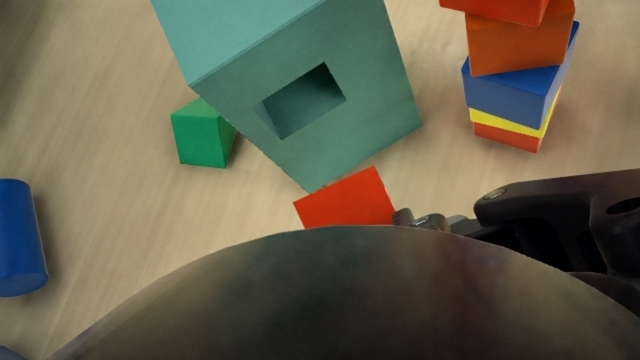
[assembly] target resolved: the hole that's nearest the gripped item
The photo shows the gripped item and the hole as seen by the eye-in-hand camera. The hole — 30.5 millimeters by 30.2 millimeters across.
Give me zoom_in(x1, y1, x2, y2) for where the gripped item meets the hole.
zoom_in(170, 20, 460, 310)
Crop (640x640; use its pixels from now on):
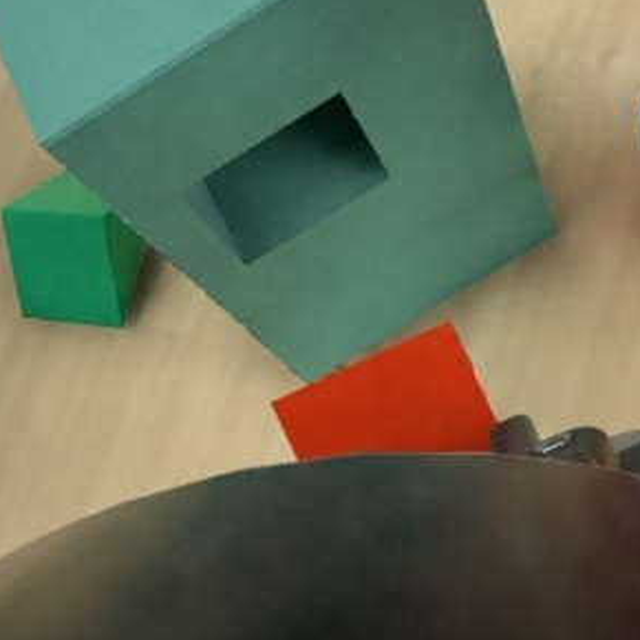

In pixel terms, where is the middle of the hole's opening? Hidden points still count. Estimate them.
(290, 185)

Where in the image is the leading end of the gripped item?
(382, 390)

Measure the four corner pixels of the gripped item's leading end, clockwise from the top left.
(269, 401), (449, 319), (481, 381), (324, 451)

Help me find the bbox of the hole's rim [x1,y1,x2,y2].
[176, 91, 390, 266]

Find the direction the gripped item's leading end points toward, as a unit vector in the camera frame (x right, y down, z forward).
[-0.33, -0.85, 0.41]

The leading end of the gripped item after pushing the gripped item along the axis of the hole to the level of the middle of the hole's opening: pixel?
(281, 206)

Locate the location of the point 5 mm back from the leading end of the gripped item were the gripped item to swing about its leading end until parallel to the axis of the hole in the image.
(396, 416)

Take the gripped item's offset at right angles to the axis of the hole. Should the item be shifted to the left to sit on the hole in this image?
No

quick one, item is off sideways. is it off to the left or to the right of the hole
to the left

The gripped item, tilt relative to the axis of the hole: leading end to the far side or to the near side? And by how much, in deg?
0 degrees

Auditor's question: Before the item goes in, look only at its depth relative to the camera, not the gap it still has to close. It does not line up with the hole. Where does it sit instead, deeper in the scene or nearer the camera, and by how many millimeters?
Deeper in the scene, 4.5 mm

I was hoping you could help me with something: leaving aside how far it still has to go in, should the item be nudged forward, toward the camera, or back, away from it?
forward

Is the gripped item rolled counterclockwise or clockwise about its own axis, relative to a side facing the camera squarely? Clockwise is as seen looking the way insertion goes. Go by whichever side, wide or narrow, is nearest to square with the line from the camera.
counterclockwise

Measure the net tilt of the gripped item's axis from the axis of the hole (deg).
6
